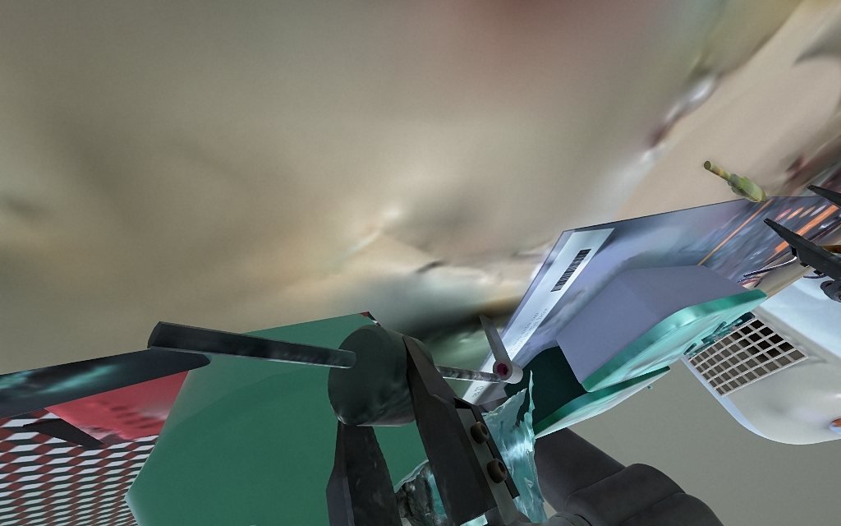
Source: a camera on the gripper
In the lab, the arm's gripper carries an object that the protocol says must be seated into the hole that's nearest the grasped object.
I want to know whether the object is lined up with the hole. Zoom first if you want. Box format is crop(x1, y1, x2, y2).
crop(450, 340, 550, 440)
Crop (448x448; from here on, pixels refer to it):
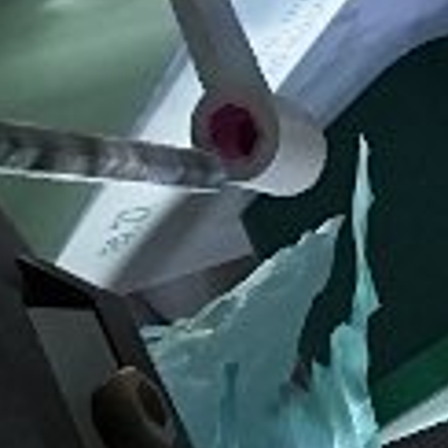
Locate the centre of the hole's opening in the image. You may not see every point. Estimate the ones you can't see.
[233, 131]
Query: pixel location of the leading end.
[208, 172]
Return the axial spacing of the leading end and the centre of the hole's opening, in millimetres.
12
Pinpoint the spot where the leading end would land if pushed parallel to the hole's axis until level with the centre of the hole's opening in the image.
[237, 180]
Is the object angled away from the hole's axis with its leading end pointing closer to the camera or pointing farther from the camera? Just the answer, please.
Closer
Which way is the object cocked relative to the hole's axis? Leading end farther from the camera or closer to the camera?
Closer
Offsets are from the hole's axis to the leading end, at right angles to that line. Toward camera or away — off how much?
2 mm toward the camera.
